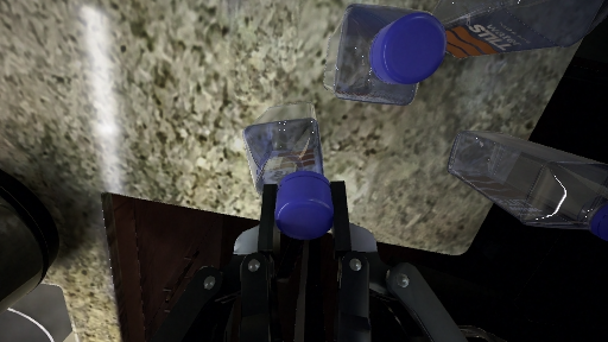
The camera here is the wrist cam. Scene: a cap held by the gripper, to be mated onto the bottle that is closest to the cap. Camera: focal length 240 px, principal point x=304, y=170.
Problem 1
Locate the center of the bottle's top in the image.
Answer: x=276, y=187
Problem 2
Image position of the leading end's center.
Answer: x=304, y=192
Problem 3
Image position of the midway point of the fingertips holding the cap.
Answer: x=305, y=189
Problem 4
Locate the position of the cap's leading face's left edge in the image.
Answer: x=277, y=189
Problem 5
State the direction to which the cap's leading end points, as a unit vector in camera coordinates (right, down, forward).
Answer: [0.00, -0.60, 0.80]
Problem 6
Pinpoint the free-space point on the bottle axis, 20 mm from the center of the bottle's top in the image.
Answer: x=272, y=204
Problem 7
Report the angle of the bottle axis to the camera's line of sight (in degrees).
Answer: 27°
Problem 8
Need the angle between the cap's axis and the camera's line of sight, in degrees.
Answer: 42°
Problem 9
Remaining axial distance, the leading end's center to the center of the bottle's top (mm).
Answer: 4.8 mm
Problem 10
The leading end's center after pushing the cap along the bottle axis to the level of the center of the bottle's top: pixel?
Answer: x=304, y=188
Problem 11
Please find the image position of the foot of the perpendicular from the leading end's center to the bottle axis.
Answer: x=275, y=191
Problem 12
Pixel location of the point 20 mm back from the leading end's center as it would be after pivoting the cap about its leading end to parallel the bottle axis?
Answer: x=304, y=210
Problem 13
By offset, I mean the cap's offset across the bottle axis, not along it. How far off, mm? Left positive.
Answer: -16.4 mm
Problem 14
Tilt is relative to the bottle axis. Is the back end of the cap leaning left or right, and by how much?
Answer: Right, 3°
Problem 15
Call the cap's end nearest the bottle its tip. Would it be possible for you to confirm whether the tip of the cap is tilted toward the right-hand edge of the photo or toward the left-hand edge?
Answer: It is tilted toward the left-hand edge.
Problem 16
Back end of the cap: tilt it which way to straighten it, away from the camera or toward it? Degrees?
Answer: Toward the camera, 15°
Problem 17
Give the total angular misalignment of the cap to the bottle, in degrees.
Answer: 16°
